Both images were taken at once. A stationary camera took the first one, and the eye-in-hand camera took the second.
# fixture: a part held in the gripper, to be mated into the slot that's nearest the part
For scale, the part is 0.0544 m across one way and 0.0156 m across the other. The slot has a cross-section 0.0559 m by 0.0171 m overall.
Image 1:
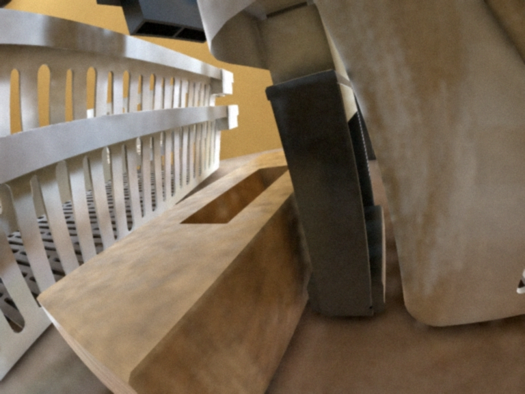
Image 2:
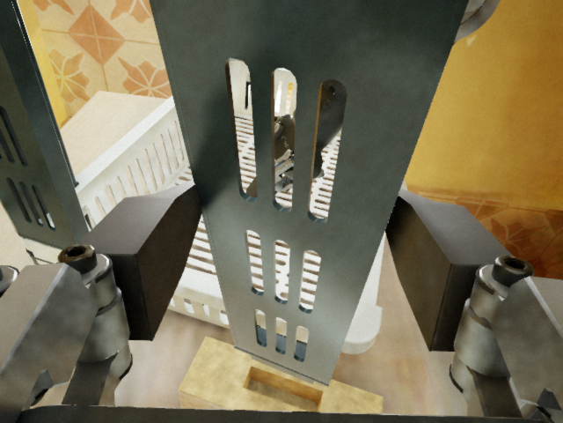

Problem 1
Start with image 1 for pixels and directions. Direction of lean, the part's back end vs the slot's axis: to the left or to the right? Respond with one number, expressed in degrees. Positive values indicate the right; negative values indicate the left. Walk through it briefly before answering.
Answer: Leading end at (178, 32)
10 mm back along its center line: (171, 13)
If it were straight, that would be at (174, 10)
The difference has a component of 3.5 px to the left
At about 2.61 px/mm, that's 3.5 / 2.61 = 1.3 mm
Its back end leans asin(1.3 / 10) = 7° that way, so its leading end points to the right
So: -7
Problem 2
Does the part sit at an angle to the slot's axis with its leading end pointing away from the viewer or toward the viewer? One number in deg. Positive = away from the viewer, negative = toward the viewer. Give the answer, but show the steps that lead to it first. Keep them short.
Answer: Leading end at (178, 32)
10 mm back along its center line: (171, 13)
If it were straight, that would be at (174, 10)
The difference has a component of 1.5 px away from the viewer
At about 1.09 px/mm, that's 1.5 / 1.09 = 1.4 mm
Its back end leans asin(1.4 / 10) = 8° that way, so its leading end points toward the viewer
So: -8
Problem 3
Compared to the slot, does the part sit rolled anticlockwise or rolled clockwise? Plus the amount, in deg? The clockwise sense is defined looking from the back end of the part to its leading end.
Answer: 4 deg clockwise
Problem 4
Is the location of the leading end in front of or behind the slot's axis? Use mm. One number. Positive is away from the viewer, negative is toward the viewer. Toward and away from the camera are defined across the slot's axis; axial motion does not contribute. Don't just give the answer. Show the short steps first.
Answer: Image 1: leading end at (178, 32), slot at (248, 187)
Image 2: leading end at (284, 364), slot at (283, 389)
Let g be the gap along the axis, d the offset away from image 1's camera, and s the offset to the right in image 1
s ≈ -11.1 mm
In image 1 it looks 63.3 mm out along the axis: 0.97 g + 0.25 d + 0.02 s = 63.3
In image 2 it looks -2.4 mm across the axis (right is positive): -0.86 d - 0.51 s = -2.4
Solving: g = 63.1 mm, d = 9.4 mm
So: 9.4
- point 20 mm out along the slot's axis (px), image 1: (234, 132)
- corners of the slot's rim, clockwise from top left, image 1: (178, 223), (259, 168), (294, 164), (227, 223)
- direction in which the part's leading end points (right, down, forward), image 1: [0.37, 0.91, 0.18]
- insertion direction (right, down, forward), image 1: [0.22, 0.93, 0.30]
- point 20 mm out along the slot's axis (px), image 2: (286, 376)
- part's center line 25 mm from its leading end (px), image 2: (285, 349)
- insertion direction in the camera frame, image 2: [-0.09, 0.75, 0.66]
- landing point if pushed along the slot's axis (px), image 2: (275, 408)
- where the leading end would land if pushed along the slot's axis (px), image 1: (217, 189)
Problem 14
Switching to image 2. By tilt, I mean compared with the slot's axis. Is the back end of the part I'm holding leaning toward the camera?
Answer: Yes.
